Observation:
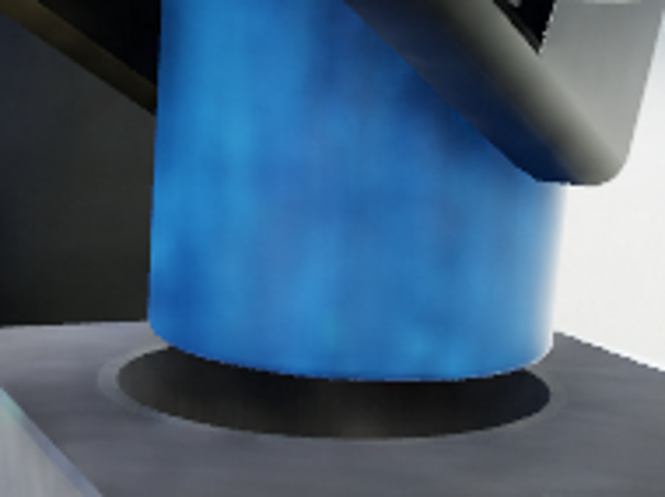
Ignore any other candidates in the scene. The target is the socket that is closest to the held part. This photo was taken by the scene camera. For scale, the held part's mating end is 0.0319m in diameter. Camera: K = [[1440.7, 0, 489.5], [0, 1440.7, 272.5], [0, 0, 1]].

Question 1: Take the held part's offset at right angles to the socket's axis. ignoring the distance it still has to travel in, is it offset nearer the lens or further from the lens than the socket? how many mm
further from the lens, 1.8 mm

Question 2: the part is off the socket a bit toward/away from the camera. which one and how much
away, 1.8 mm

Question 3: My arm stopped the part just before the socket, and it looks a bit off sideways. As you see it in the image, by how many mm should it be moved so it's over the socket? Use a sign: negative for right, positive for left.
+1.0 mm

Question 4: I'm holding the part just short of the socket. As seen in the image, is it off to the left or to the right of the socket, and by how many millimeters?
To the right, 1.0 mm

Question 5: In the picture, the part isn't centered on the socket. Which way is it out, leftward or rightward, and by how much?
Rightward, 1.0 mm
